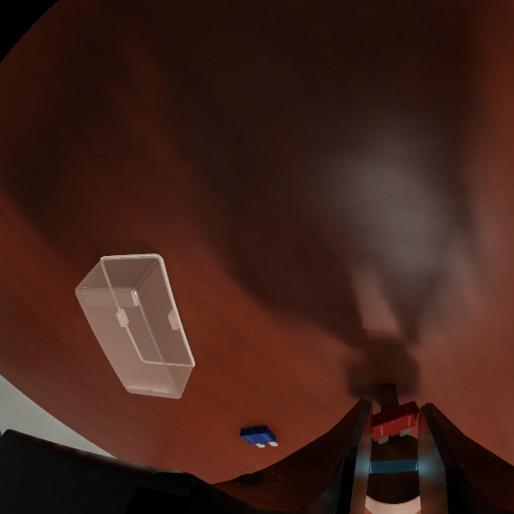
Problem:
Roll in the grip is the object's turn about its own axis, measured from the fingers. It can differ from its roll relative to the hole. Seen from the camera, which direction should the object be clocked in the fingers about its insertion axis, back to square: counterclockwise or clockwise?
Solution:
clockwise
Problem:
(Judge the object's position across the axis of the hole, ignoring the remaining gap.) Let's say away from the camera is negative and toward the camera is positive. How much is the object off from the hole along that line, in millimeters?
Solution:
-12.8 mm
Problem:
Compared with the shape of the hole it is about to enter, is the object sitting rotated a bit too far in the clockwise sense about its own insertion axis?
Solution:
No
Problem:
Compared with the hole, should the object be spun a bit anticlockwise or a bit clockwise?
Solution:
clockwise
